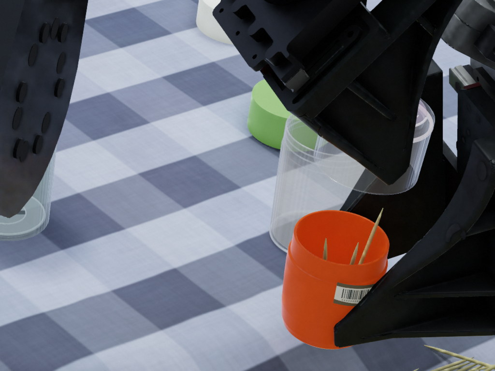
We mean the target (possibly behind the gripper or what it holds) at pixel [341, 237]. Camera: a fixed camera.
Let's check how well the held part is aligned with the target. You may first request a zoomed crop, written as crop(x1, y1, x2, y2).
crop(250, 100, 430, 280)
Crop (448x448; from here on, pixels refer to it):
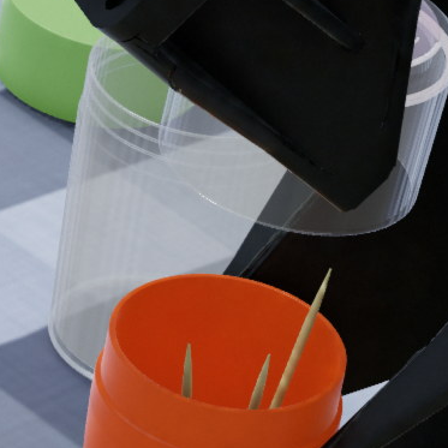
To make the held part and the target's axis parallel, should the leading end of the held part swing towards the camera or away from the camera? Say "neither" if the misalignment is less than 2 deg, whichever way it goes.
Away
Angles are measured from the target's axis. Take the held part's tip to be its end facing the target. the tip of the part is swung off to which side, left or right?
left
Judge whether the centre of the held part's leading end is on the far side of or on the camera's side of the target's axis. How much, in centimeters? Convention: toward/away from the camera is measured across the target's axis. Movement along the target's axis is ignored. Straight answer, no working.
0.28 cm to the far side
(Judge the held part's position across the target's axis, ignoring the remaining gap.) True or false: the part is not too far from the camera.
False
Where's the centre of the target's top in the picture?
[228, 340]
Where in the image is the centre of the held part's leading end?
[287, 164]
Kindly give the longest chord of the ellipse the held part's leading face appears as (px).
266
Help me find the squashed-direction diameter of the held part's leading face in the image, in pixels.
129
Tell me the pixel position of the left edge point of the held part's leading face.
[158, 132]
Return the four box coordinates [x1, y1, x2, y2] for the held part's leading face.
[158, 95, 416, 237]
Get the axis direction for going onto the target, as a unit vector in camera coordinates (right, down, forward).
[-0.13, 0.83, 0.54]
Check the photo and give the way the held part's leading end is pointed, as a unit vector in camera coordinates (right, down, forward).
[-0.20, 0.84, 0.51]
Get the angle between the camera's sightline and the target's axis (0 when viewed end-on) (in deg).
56.3
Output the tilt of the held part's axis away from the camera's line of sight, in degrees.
61.1
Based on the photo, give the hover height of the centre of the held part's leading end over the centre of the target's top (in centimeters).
3.81
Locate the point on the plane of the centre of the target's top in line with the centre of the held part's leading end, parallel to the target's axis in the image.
[252, 337]
